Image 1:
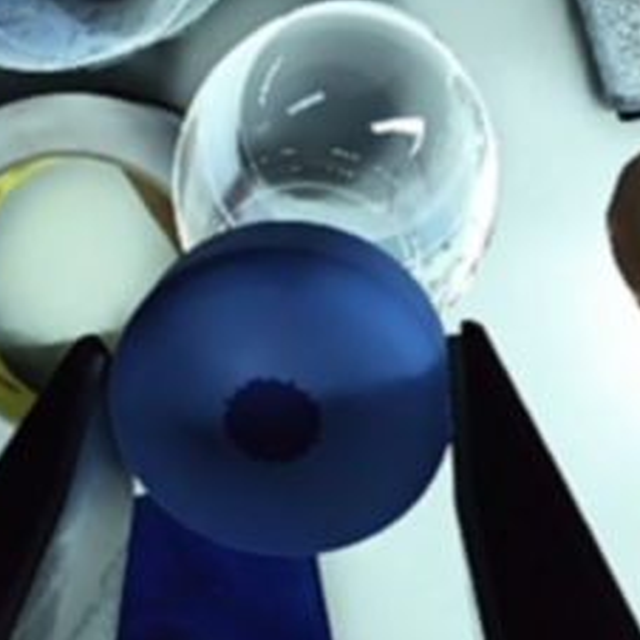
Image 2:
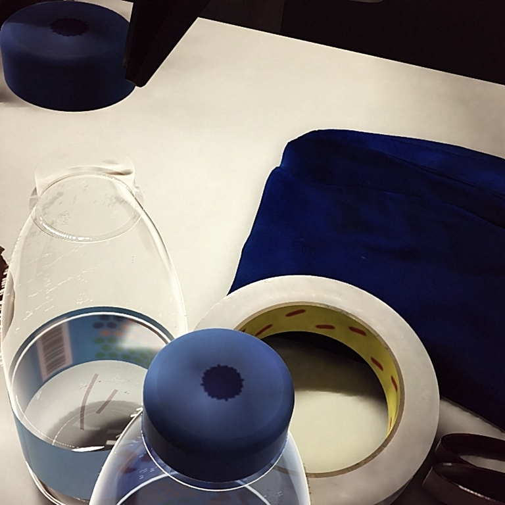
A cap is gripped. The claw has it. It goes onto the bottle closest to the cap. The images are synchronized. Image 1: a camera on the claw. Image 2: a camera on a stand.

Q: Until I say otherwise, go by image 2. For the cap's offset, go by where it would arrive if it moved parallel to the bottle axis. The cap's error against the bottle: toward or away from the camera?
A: Toward
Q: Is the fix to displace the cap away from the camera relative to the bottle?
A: Yes
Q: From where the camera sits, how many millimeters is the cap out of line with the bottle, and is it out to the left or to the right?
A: 2 mm, to the left
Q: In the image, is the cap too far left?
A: Yes
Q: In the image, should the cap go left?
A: No
